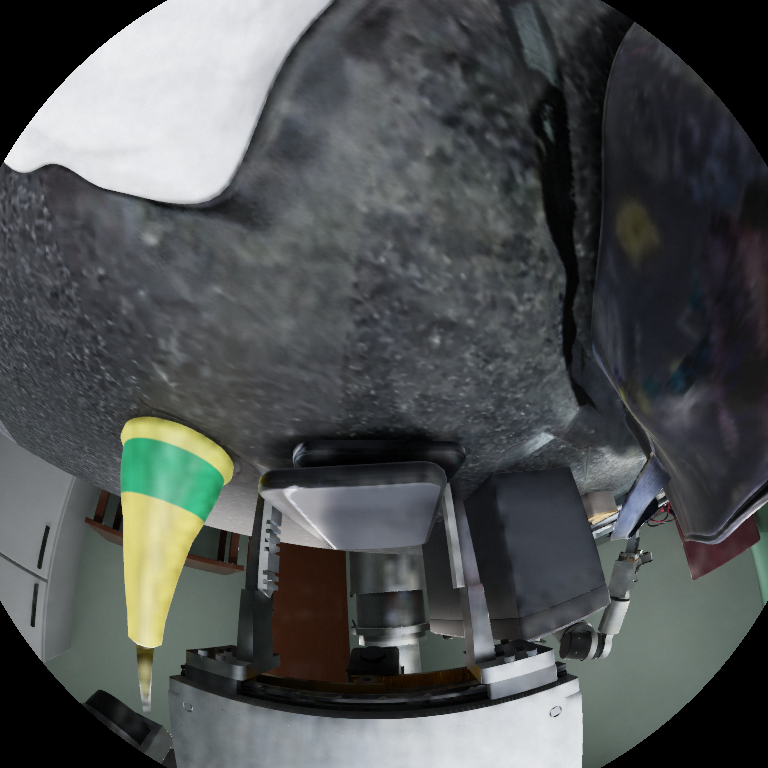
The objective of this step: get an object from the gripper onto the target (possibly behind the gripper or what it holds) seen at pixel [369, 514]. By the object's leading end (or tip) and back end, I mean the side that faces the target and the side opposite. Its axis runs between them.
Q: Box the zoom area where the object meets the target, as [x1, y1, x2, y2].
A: [120, 250, 550, 680]
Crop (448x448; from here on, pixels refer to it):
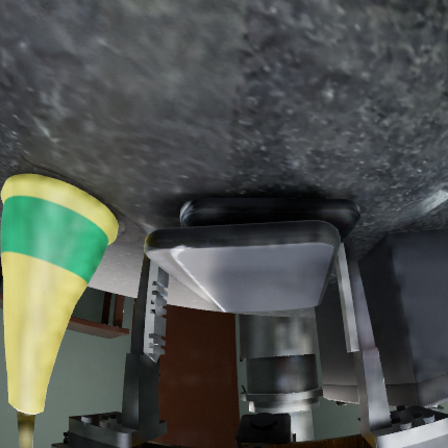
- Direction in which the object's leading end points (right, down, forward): [-0.05, -0.77, 0.64]
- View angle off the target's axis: 72.8 deg
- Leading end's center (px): [258, 275]
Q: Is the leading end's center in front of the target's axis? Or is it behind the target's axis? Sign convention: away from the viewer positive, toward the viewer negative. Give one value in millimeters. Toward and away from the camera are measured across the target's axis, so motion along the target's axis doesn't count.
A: -12.6
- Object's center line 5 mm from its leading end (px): [258, 284]
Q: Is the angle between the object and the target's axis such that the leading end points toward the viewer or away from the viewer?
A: Toward
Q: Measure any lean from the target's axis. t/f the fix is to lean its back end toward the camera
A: true
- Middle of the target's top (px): [259, 275]
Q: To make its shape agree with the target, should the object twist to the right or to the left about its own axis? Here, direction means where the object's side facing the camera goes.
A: Right
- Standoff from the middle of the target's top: 4.0 mm
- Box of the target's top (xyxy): [182, 215, 363, 302]
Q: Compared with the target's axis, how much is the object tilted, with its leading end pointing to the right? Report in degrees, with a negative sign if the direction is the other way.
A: 0.8
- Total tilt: 2.0 deg
